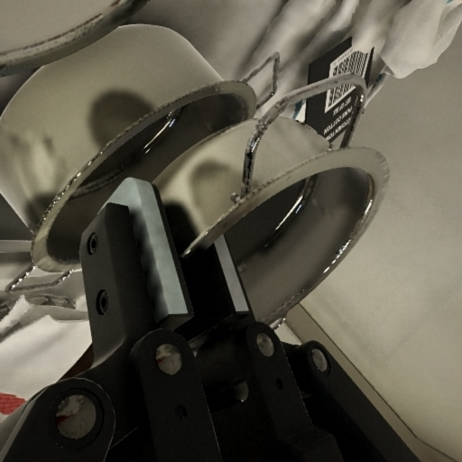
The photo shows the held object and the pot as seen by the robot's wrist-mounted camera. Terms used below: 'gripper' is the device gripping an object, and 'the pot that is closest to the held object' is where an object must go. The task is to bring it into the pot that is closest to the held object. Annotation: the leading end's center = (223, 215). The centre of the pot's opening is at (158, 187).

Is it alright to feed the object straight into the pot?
No. Swing the object's rear end 23° away from the viewer, pivoting on its leading end. Shift the object 12.0 mm to the left and 1.6 mm away from the viewer. Then guide it straight in.
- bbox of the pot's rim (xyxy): [48, 94, 246, 263]
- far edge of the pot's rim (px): (179, 206)
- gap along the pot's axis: 25.4 mm
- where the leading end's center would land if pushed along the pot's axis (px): (181, 166)
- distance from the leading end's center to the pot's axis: 12.1 mm
